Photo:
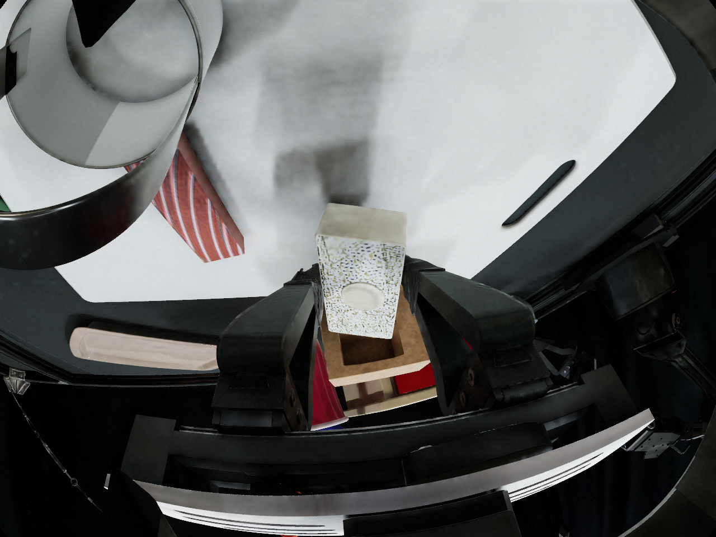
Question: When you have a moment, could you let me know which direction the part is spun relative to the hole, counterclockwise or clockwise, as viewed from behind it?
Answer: Clockwise
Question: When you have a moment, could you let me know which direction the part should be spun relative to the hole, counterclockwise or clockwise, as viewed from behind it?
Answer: Counterclockwise
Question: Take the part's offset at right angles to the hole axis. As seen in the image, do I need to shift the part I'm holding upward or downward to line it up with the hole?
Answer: downward
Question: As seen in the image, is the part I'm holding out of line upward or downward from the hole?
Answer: upward
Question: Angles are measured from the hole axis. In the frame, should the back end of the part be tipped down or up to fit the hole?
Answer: down
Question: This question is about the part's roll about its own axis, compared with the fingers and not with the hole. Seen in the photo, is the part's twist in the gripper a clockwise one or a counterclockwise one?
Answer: It's a clockwise twist.
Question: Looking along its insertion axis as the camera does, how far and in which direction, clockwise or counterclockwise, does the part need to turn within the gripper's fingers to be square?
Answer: It needs to turn 14° counterclockwise in the fingers.
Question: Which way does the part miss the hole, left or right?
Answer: left
